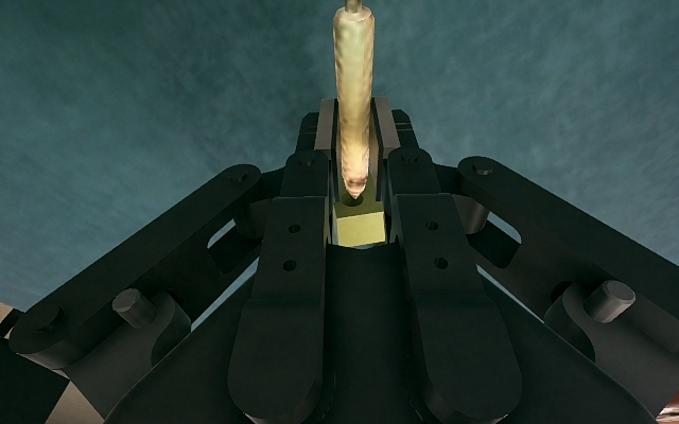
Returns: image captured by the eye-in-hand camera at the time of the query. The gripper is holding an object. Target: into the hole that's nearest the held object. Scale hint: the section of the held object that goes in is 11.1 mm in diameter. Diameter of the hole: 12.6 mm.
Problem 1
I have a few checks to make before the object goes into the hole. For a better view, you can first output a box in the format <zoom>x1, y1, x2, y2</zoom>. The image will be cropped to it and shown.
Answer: <zoom>300, 130, 410, 240</zoom>
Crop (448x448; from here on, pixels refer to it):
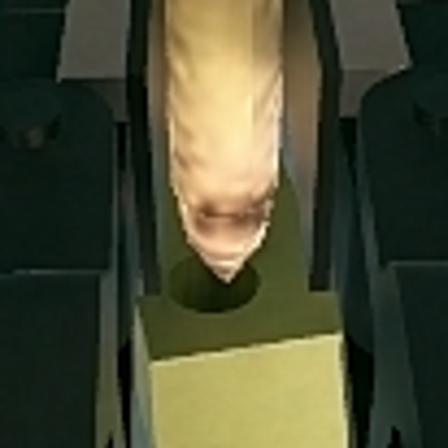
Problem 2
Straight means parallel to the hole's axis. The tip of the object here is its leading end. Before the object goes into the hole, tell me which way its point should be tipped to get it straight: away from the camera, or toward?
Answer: Toward
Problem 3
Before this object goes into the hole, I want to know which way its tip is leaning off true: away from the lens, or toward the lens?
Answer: Away from the lens
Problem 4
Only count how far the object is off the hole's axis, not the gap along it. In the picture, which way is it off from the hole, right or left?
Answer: right
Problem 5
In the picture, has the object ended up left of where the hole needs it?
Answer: No
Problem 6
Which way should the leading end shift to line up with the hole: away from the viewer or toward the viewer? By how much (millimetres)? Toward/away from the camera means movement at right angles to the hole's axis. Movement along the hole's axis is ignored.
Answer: 2 mm away
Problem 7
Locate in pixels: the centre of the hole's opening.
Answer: (212, 281)
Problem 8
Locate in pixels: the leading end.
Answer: (225, 275)
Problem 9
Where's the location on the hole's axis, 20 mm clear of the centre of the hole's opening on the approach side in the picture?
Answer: (210, 159)
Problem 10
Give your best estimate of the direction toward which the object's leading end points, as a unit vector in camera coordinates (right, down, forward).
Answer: [0.05, 0.56, 0.83]
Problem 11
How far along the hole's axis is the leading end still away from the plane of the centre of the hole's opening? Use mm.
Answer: 3 mm
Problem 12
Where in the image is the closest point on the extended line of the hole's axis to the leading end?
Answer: (212, 264)
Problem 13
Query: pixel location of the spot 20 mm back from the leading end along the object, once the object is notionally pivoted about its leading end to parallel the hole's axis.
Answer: (224, 149)
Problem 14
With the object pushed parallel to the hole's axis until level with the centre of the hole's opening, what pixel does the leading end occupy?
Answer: (225, 292)
